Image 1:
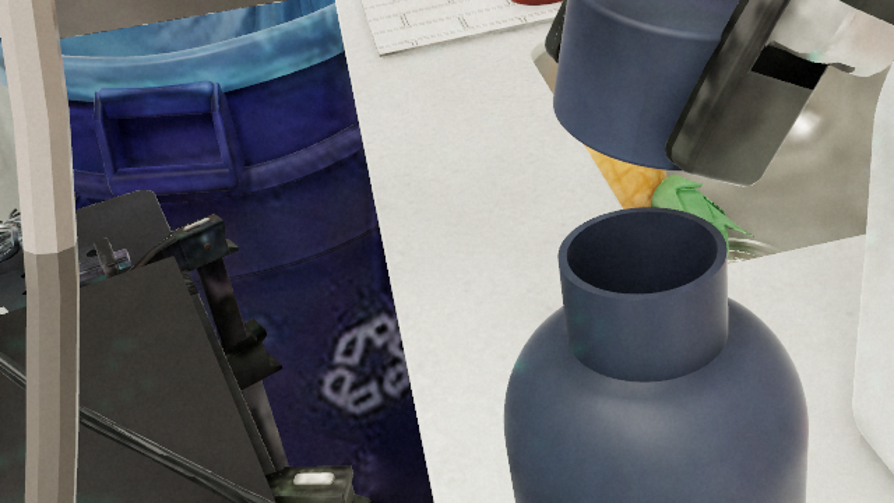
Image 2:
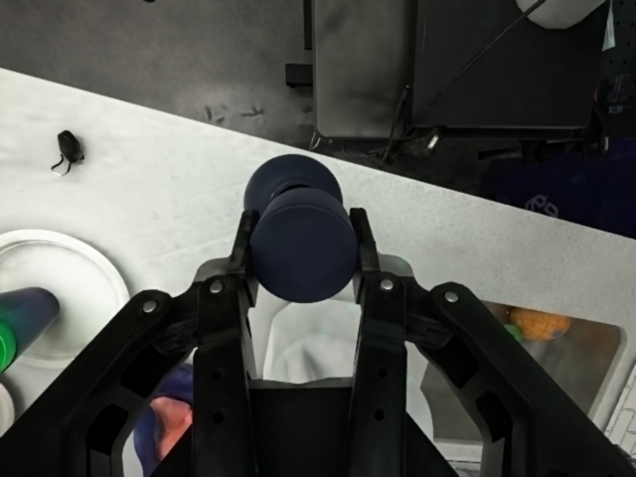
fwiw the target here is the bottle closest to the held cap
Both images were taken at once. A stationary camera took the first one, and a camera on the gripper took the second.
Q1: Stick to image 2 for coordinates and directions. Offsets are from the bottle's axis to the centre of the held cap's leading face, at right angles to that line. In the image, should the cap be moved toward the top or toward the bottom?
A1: Top
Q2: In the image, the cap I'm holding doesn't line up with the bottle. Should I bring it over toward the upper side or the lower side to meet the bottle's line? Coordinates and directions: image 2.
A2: upper
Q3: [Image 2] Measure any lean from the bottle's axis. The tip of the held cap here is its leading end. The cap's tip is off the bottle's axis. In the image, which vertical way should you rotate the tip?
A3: Down
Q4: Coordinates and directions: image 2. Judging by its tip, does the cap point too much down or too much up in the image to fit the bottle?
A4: up
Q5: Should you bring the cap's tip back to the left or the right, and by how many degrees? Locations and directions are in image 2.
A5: The left, 8°
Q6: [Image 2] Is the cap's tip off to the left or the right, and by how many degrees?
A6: The right, 8°
